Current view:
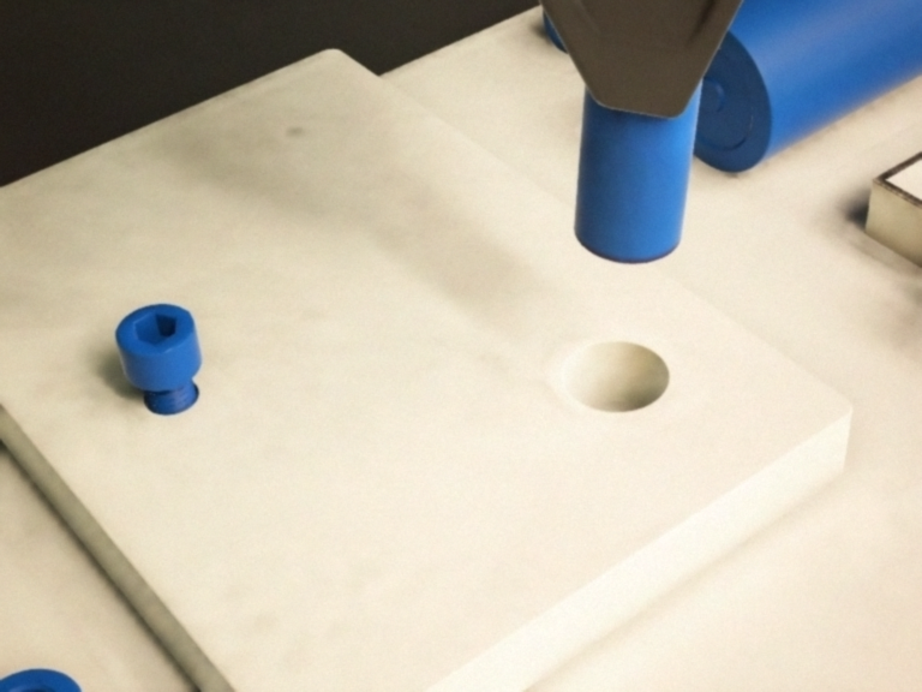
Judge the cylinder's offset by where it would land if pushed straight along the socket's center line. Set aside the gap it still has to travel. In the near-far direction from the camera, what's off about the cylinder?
It's too near the camera.
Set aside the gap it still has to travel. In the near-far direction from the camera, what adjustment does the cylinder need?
Move it farther from the camera.
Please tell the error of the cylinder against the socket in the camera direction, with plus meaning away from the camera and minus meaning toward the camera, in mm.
-6 mm
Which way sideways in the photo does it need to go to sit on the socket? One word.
left
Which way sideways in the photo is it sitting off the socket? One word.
right
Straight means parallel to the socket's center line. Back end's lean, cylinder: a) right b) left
a
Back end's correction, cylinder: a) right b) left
b
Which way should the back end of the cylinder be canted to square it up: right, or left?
It should be canted left.
